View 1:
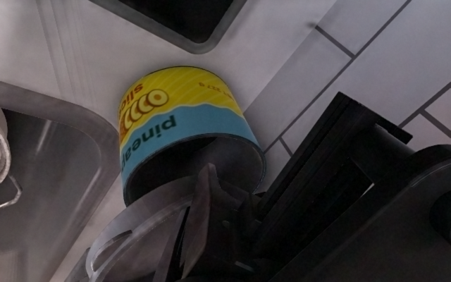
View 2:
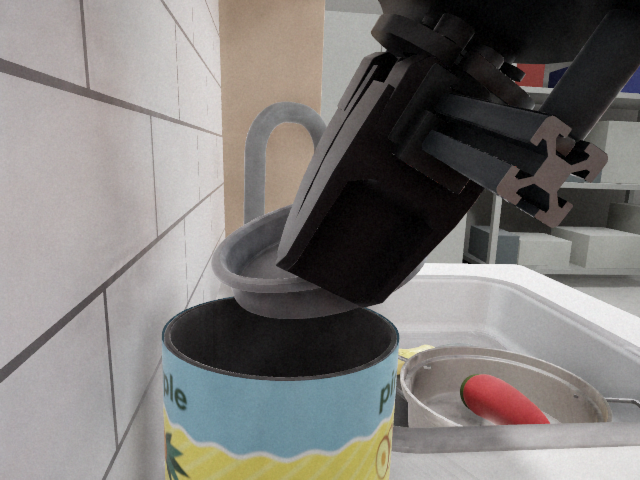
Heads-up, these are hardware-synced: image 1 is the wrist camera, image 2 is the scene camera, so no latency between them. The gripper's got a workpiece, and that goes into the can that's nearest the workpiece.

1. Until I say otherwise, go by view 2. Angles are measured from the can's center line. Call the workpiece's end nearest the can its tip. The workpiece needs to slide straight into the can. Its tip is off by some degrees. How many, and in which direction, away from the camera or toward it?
11.7 degrees, away from the camera.
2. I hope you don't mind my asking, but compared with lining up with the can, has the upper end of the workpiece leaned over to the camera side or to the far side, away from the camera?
Camera side
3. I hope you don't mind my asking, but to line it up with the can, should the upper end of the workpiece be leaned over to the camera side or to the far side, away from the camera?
Far side
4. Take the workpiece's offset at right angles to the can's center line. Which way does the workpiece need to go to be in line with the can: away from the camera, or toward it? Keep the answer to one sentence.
It needs to go toward the camera.
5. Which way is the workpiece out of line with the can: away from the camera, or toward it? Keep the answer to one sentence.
It is out of line away from the camera.
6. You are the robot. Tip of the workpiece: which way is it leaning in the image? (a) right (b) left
a
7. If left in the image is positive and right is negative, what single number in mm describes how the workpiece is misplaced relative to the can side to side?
-13 mm
